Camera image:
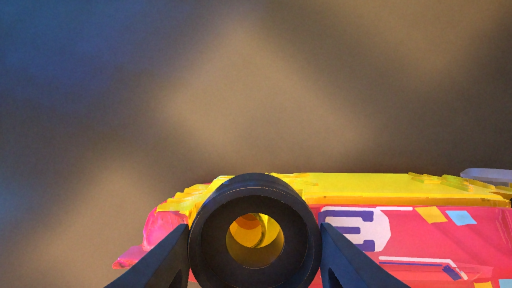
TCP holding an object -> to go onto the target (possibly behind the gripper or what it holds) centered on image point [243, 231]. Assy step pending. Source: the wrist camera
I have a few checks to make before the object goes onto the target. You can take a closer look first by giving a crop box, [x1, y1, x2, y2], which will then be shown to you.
[190, 118, 360, 288]
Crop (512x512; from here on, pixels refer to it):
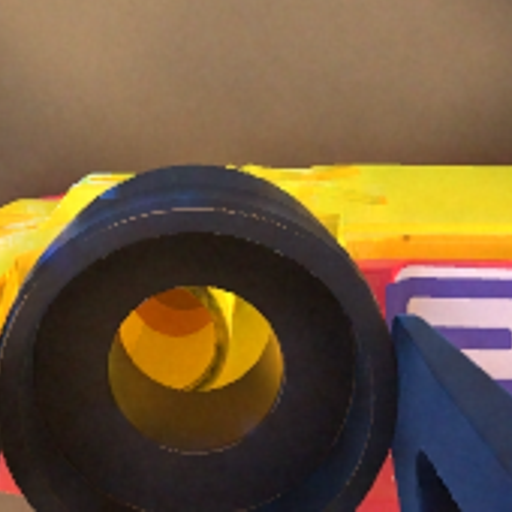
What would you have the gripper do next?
Swing the object's rear end 5° left and 6° toward the camera, pivoting on its leading end. Shift the object 3.9 mm left and 5.9 mm away from the camera. Then push it straight on.
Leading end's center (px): (195, 317)
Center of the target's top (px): (160, 340)
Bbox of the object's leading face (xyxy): [35, 162, 354, 464]
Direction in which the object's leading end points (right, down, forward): [-0.01, -0.15, 0.99]
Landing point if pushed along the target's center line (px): (197, 308)
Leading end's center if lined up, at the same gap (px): (157, 350)
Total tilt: 8°
